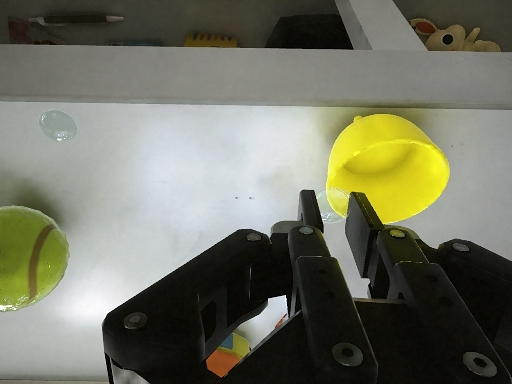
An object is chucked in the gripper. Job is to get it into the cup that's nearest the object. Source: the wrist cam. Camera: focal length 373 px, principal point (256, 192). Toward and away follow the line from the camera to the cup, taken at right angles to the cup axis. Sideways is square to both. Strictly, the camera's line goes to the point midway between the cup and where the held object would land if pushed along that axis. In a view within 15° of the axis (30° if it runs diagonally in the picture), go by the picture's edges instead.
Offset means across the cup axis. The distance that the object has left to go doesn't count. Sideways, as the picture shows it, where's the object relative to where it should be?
Too far left

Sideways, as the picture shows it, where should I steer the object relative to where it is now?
Further right

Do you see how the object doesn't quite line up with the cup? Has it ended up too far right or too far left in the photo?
It's ended up too far left.

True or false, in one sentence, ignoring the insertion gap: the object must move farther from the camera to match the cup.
True, it must move farther from the camera.

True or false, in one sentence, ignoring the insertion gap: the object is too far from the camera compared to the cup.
False, it is not too far from the camera.

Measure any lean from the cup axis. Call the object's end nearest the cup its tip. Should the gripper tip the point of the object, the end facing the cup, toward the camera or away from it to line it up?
Toward the camera
